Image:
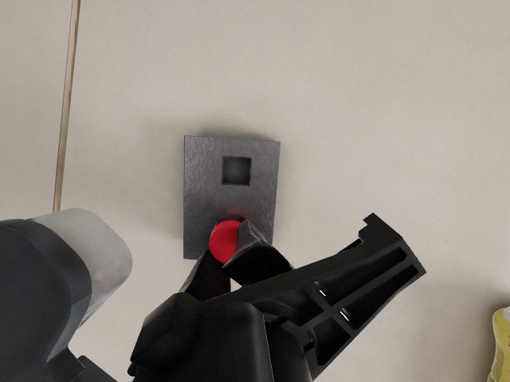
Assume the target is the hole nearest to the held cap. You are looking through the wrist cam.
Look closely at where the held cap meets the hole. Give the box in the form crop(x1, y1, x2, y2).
crop(170, 200, 270, 300)
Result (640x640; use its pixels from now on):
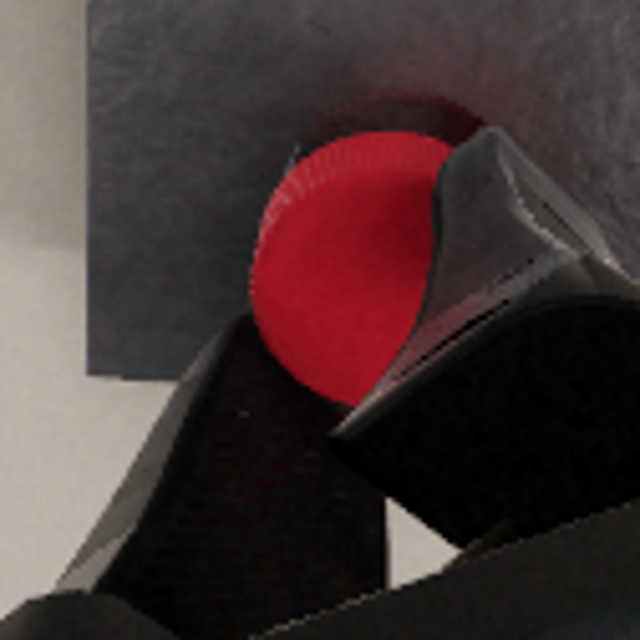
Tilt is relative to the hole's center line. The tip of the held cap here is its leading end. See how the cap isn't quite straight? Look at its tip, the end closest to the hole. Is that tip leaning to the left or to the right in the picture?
Left
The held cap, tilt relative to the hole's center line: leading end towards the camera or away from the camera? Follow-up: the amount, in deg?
towards, 4°
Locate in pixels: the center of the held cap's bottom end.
(389, 248)
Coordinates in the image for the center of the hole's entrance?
(403, 210)
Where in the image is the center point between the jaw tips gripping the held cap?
(402, 279)
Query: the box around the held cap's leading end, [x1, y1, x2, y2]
[260, 131, 516, 360]
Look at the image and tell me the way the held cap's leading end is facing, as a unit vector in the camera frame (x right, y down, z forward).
[-0.05, -0.30, 0.95]
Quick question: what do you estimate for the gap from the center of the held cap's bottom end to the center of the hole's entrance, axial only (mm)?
11.8 mm
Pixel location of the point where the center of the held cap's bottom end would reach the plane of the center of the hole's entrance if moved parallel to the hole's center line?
(402, 212)
